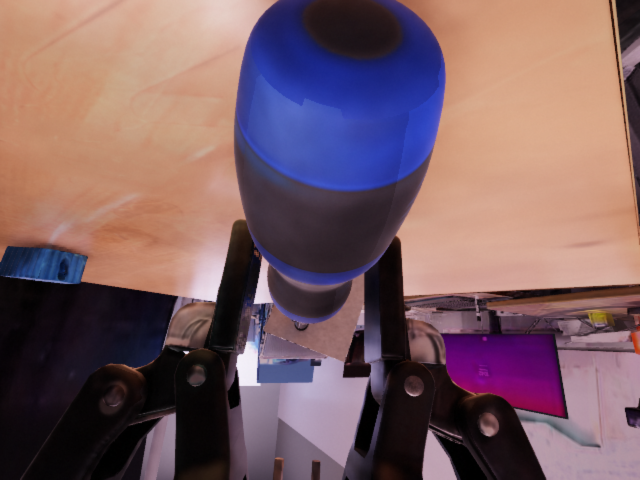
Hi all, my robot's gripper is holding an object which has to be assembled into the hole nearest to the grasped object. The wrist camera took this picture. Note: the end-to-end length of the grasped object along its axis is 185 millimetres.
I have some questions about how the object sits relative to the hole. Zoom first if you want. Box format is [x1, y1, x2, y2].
[260, 280, 360, 380]
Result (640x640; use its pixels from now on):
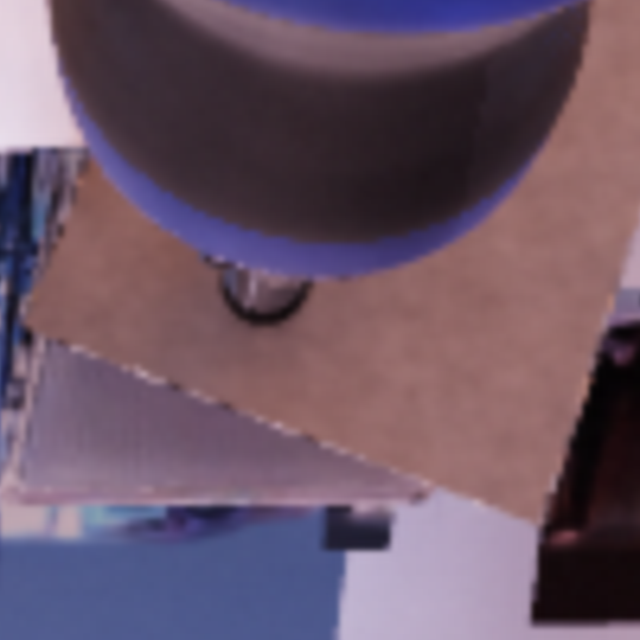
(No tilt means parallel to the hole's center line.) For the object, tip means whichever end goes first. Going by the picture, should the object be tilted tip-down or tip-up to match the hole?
tip-up
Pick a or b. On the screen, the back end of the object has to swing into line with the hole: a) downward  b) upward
a
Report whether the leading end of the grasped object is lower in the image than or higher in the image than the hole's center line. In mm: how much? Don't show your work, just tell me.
higher, 0.4 mm
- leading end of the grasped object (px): x=265, y=273
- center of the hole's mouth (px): x=266, y=278
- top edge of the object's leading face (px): x=265, y=233
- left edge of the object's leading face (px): x=225, y=272
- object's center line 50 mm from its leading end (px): x=290, y=135
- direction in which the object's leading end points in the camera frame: [-0.09, 0.44, 0.89]
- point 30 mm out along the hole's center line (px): x=273, y=259
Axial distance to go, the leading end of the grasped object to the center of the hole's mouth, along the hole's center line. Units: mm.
Can't tell exactly from nearly end-on: about 0 to 7 mm. A side view would help.
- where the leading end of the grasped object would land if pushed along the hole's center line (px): x=264, y=273
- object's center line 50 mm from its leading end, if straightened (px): x=277, y=236
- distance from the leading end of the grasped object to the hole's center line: 0.5 mm
